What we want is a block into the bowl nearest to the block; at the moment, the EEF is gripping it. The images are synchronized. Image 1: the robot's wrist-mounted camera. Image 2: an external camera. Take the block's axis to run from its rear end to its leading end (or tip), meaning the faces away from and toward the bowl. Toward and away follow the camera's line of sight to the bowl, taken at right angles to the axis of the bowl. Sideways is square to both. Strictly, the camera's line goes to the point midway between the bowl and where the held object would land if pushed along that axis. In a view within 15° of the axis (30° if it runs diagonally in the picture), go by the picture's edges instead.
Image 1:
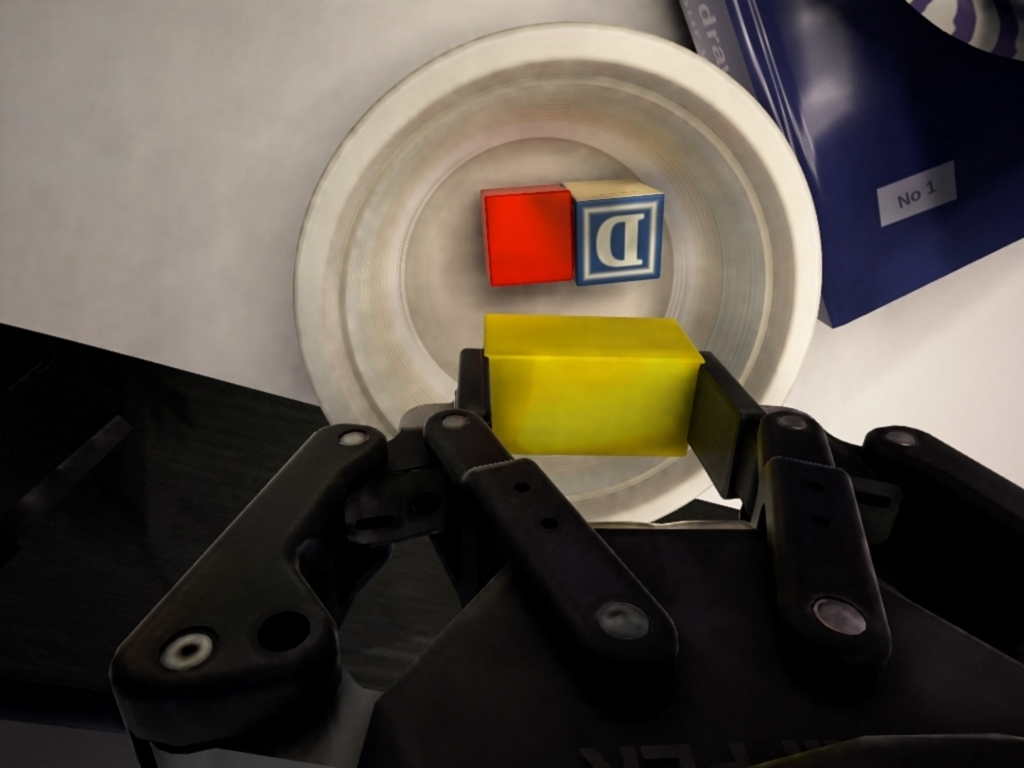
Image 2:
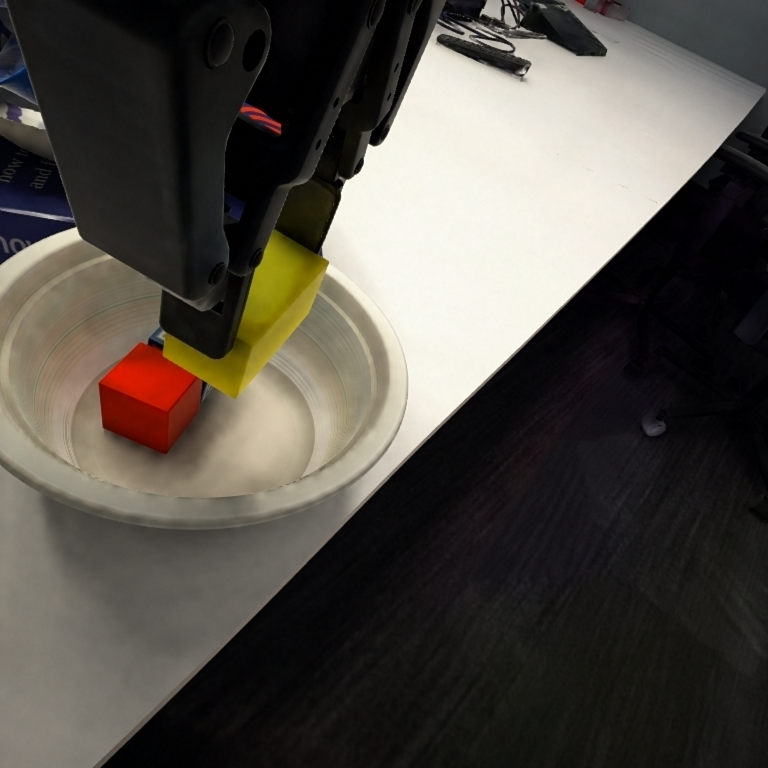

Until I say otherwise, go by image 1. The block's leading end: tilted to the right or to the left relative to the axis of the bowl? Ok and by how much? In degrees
Right, 6 deg
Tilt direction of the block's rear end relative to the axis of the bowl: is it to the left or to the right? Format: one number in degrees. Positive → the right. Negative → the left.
-6
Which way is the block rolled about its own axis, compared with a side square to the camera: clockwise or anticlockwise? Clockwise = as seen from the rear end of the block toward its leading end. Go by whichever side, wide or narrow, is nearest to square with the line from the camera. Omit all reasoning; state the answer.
Clockwise
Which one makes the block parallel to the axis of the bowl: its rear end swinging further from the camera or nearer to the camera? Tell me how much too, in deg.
Nearer, 3 deg
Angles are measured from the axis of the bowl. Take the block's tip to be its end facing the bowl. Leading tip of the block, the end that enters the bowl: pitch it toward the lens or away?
Away
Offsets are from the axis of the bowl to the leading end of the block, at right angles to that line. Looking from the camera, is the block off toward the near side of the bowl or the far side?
Far side
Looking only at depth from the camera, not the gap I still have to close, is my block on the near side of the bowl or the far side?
It's on the far side.
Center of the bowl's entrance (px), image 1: (565, 321)
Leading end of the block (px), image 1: (576, 360)
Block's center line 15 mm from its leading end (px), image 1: (582, 384)
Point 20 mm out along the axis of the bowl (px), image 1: (578, 341)
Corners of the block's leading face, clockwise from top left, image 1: (484, 312), (675, 317), (660, 405), (482, 401)
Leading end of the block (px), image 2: (242, 332)
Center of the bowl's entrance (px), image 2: (212, 334)
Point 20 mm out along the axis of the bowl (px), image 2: (217, 293)
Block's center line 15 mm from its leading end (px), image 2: (250, 305)
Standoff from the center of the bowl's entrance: 5.4 mm
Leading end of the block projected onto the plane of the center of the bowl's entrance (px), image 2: (240, 343)
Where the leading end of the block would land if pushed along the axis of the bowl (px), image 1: (572, 355)
